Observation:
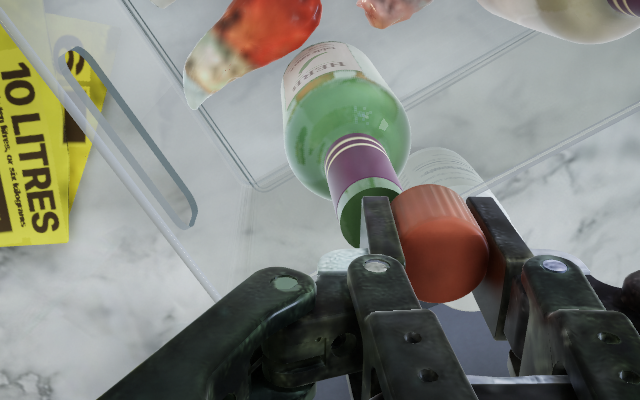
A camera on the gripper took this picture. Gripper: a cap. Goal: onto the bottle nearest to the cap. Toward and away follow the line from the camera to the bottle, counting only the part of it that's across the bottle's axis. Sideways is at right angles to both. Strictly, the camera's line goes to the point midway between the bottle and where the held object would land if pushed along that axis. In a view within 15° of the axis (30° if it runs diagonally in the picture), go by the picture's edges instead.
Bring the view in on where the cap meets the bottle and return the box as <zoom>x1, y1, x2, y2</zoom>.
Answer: <zoom>310, 90, 570, 350</zoom>
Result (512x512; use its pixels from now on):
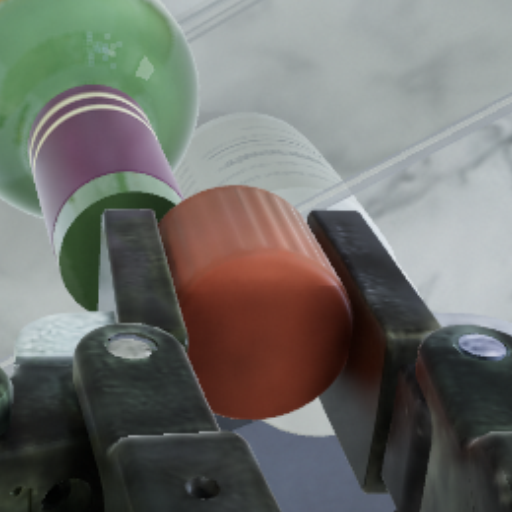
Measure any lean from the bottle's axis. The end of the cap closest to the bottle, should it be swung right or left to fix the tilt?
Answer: It should be swung left.
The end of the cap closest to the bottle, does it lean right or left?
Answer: It leans right.
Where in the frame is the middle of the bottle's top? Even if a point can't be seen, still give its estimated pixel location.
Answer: (129, 257)
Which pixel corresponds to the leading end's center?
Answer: (228, 265)
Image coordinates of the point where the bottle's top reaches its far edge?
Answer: (155, 315)
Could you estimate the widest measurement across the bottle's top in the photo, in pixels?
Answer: 144
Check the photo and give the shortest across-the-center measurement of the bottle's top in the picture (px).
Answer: 128
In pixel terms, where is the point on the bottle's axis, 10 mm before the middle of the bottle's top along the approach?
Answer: (140, 289)
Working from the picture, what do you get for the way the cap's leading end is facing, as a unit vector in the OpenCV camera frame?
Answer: [-0.01, -0.39, 0.92]
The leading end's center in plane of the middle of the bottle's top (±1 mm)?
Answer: no
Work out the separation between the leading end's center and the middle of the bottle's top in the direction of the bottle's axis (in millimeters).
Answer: 8
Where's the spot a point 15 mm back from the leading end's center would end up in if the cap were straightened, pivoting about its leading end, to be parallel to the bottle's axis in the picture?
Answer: (255, 316)
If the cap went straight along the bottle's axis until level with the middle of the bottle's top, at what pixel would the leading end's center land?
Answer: (216, 240)
